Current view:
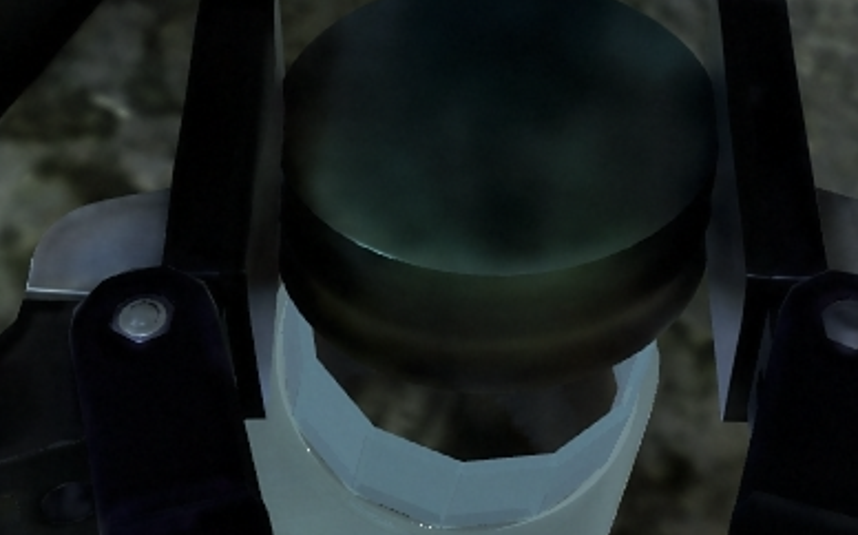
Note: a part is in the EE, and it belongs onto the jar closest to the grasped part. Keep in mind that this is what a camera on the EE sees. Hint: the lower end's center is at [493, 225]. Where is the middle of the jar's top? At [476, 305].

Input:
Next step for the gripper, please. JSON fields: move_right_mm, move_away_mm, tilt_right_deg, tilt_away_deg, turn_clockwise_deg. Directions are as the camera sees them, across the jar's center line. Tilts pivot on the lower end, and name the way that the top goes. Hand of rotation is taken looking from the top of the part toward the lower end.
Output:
{"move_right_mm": 0.9, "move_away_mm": -2.9, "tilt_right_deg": 12, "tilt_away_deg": -9, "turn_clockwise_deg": 0}
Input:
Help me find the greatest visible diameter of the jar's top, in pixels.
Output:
367 px
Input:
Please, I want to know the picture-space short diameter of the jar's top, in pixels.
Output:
309 px
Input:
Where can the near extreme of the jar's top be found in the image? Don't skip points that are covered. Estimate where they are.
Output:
[424, 464]
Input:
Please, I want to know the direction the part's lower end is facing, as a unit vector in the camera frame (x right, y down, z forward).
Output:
[-0.02, 0.76, 0.64]
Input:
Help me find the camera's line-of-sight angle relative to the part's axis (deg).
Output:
46 deg
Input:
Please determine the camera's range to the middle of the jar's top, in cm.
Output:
19.5 cm
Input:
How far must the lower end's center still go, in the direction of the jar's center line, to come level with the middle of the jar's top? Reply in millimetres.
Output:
10.8 mm
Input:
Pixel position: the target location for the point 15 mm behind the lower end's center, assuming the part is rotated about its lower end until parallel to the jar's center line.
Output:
[521, 138]
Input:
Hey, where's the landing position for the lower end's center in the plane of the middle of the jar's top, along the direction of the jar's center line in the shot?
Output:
[475, 281]
